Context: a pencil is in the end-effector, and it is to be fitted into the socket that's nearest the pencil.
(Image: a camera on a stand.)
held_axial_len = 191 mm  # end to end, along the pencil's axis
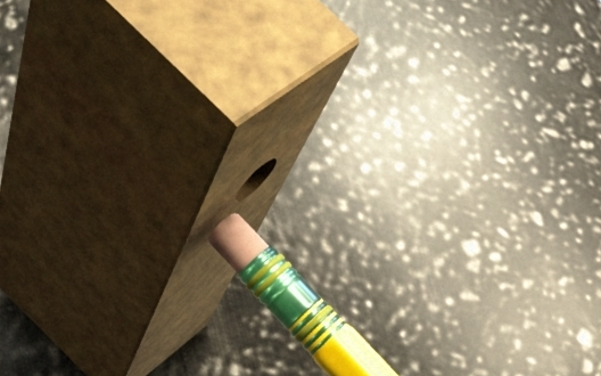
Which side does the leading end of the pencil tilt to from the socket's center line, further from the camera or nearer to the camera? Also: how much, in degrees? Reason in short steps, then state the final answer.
If it were straight, the pencil would be seen about 77° from end-on
It's seen about 81° from end-on
Its tail end leans 81 - 77 = 4° further from the camera, so its leading end points nearer to the camera
Answer: Nearer, 4°

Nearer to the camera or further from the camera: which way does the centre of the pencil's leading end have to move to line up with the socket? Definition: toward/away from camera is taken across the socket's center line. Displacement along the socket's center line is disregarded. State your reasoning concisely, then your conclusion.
Leading end at [220, 225], socket at [255, 180]
Gap along the axis ≈ 1.5 mm
Pushed straight in, it lands at [213, 218]
Its miss has a component of 3.5 px nearer to the camera
Scale that way ≈ 1.51 px/mm
Offset = 3.5 / 1.51 = 2.3 mm
Answer: Further

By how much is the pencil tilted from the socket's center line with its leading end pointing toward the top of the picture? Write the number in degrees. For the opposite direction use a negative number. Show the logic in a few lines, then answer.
Leading end at [220, 225]
20 mm back along its center line: [311, 321]
If it were straight, that would be at [315, 317]
The difference has a component of 5.7 px toward the bottom of the picture
At about 6.67 px/mm, that's 5.7 / 6.67 = 0.9 mm
Its tail end leans asin(0.9 / 20) = 3° that way, so its leading end points toward the top of the picture
Answer: 3

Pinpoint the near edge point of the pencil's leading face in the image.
[218, 223]

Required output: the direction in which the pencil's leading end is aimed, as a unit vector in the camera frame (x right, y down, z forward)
[-0.69, -0.73, 0.01]

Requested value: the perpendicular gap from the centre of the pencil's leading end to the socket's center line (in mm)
8.9 mm
